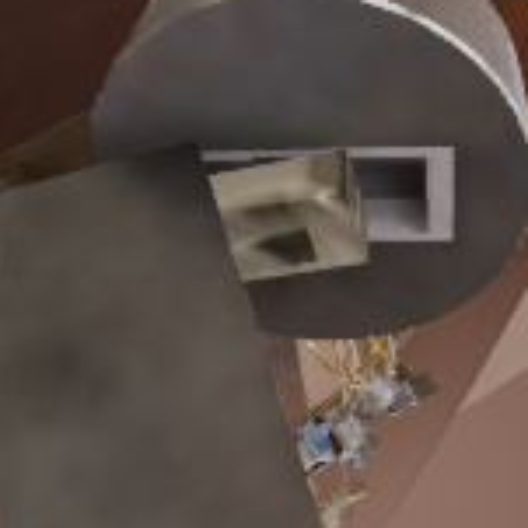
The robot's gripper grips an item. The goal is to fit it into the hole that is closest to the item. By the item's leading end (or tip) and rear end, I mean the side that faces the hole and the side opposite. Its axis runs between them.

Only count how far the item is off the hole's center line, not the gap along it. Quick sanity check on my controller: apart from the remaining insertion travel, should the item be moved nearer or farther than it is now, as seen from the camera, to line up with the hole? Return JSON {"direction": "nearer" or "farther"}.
{"direction": "nearer"}
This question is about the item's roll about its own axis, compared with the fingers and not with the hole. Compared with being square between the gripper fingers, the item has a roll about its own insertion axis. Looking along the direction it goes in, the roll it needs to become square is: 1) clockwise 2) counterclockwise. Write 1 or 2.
1
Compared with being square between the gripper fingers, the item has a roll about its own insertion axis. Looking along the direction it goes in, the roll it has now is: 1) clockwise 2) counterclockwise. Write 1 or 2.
2
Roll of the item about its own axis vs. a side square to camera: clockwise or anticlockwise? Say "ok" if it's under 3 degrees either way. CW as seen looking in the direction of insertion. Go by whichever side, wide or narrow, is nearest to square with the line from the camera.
anticlockwise
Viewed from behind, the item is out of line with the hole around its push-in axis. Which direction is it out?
Counterclockwise
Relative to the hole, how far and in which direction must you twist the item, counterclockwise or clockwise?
Twist it 9° clockwise.
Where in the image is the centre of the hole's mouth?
(305, 197)
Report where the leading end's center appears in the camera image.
(243, 205)
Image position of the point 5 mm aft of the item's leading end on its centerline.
(239, 234)
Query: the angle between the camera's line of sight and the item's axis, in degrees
43 degrees
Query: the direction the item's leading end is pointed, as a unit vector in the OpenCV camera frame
[0.07, -0.69, 0.72]
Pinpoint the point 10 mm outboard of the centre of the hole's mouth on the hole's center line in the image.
(295, 256)
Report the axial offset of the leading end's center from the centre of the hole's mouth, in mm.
1.4 mm
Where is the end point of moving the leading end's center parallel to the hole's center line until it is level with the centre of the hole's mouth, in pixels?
(245, 197)
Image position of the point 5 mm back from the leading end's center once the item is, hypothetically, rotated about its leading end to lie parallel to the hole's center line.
(236, 233)
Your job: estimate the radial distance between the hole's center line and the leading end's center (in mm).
7.4 mm
